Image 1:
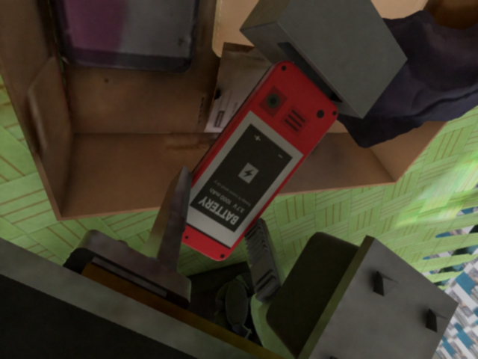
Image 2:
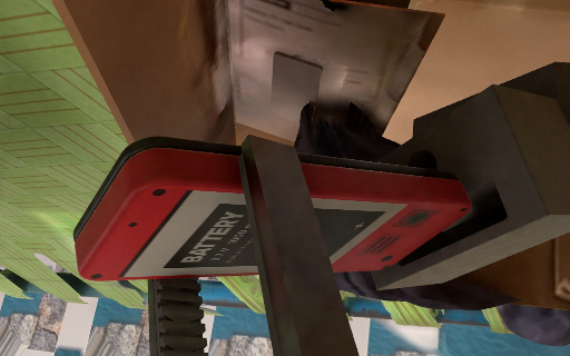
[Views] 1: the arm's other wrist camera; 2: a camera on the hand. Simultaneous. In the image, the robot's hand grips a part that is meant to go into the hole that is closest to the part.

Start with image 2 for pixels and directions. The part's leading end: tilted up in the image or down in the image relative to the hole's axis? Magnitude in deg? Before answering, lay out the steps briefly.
Leading end at [423, 224]
50 mm back along its center line: [311, 221]
If it were straight, that would be at [311, 226]
The difference has a component of 5.4 px up in the image
At about 3.49 px/mm, that's 5.4 / 3.49 = 1.5 mm
Its back end leans asin(1.5 / 50) = 2° that way, so its leading end points down in the image
Answer: 2° down

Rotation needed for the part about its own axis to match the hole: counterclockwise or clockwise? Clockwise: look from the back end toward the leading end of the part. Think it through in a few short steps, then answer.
Across its leading end, its midline runs from [416, 209] to [430, 240]
Matched to the hole, that would run from [417, 208] to [428, 241]
So it's rolled about 8° counterclockwise
Answer: Clockwise

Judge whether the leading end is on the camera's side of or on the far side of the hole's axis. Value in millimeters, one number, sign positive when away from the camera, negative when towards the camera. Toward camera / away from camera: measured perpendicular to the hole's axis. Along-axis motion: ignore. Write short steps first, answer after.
Image 2: leading end at [423, 224], hole at [442, 226]
Image 1: leading end at [310, 84], hole at [310, 74]
Let g be the gap along the axis, d the offset away from image 2's camera, and s the offset downward in image 2
s ≈ -0.8 mm
In image 2 it looks 6.4 mm out along the axis: 0.6 g + 0.8 d = 6.4
In image 1 it looks 4.2 mm out along the axis: 0.95 g + 0.25 d - 0.2 s = 4.2
Solving: g = 2.7 mm, d = 6.0 mm
Answer: +6.0

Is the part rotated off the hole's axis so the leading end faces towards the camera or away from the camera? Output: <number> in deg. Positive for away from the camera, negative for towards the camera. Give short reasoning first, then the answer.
If it were straight, the part would be seen about 39° from end-on
It's seen about 39° from end-on
Its back end leans 39 - 39 = 0°
Answer: 0

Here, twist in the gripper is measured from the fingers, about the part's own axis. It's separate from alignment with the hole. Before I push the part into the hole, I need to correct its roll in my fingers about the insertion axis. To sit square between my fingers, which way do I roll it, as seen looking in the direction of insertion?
Counterclockwise

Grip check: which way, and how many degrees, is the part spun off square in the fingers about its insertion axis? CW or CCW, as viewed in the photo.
CW 3°
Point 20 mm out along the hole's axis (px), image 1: [288, 105]
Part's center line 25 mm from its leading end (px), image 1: [282, 121]
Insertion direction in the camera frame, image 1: [0.59, -0.81, -0.09]
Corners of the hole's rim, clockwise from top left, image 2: [388, 233], [492, 179], [508, 217], [399, 267]
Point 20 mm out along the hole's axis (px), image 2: [403, 227]
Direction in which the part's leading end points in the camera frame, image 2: [0.79, 0.07, 0.61]
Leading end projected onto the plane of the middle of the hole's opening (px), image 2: [428, 224]
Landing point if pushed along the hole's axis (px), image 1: [313, 80]

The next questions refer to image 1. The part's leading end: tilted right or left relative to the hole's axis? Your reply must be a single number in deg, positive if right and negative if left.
+1

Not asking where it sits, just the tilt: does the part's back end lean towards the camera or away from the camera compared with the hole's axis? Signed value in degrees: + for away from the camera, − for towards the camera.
+1

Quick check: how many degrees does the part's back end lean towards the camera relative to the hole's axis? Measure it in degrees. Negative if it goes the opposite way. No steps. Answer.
-1
